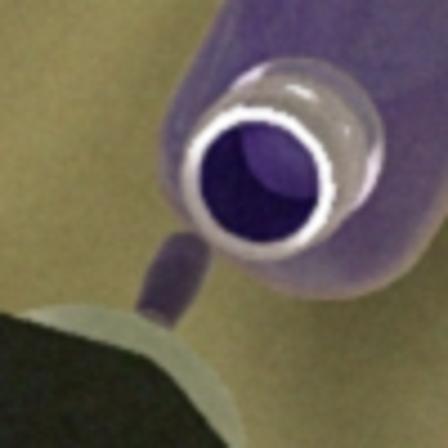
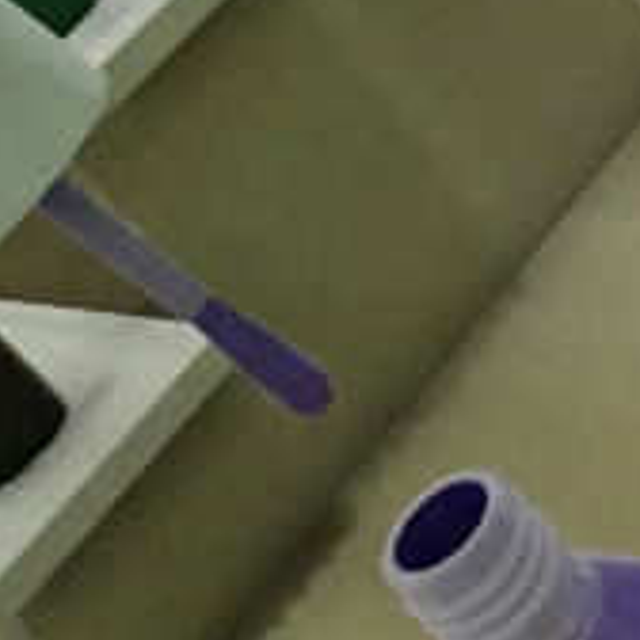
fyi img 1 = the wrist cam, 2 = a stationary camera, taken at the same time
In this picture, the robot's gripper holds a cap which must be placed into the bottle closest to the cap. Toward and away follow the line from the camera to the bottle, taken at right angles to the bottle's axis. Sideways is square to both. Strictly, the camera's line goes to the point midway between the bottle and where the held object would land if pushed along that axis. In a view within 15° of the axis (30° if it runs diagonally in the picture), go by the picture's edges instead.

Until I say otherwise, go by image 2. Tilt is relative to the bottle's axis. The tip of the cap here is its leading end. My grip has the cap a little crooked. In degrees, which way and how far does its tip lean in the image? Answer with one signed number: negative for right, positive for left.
-8°

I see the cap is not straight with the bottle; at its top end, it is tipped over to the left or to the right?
It is tipped to the left.

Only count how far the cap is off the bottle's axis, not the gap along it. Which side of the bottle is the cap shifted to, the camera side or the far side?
The far side, 1.8 mm.

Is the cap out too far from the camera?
Yes
